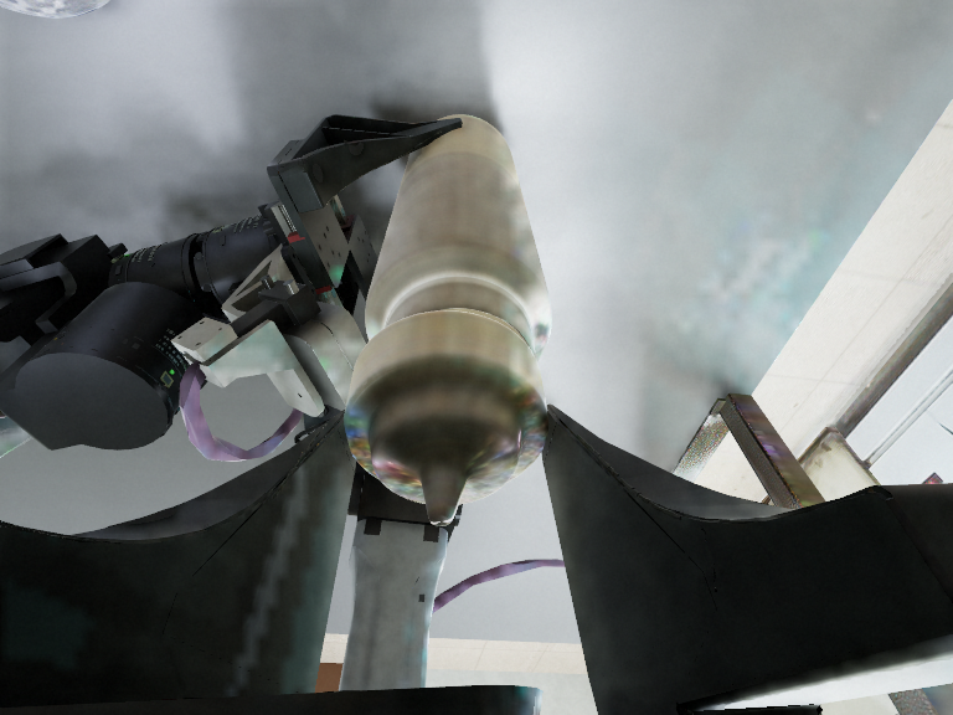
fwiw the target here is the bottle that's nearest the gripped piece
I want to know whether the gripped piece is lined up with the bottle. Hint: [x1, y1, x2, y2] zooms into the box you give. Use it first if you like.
[310, 230, 650, 570]
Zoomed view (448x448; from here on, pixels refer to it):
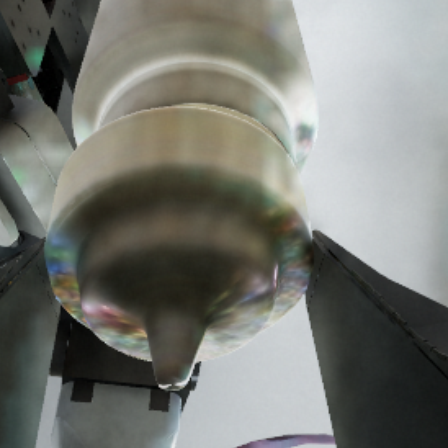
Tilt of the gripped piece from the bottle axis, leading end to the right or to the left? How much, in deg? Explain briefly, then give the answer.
Leading end at (181, 207)
30 mm back along its center line: (180, 307)
If it were straight, that would be at (177, 306)
The difference has a component of 2.9 px to the right
At about 4.92 px/mm, that's 2.9 / 4.92 = 0.6 mm
Its tail end leans asin(0.6 / 30) = 1° that way, so its leading end points to the left
Answer: Left, 1°
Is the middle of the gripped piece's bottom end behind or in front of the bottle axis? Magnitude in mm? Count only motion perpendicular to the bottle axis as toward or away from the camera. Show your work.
Leading end at (181, 207), bottle at (195, 187)
Gap along the axis ≈ 10.8 mm
Pushed straight on, it lands at (182, 179)
Its miss has a component of 7.7 px toward the viewer
Scale that way ≈ 3.01 px/mm
Offset = 7.7 / 3.01 = 2.6 mm
Answer: In front, 2.6 mm
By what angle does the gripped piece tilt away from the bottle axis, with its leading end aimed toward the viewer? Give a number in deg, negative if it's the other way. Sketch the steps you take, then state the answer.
Leading end at (181, 207)
30 mm back along its center line: (180, 307)
If it were straight, that would be at (177, 306)
The difference has a component of 0.6 px away from the viewer
At about 3.18 px/mm, that's 0.6 / 3.18 = 0.2 mm
Its tail end leans asin(0.2 / 30) = 0° that way
Answer: 0
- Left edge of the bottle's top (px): (90, 184)
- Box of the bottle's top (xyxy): [92, 99, 297, 258]
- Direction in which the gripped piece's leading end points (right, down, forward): [-0.04, -0.63, 0.78]
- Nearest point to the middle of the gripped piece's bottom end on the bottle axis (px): (194, 216)
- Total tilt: 1°
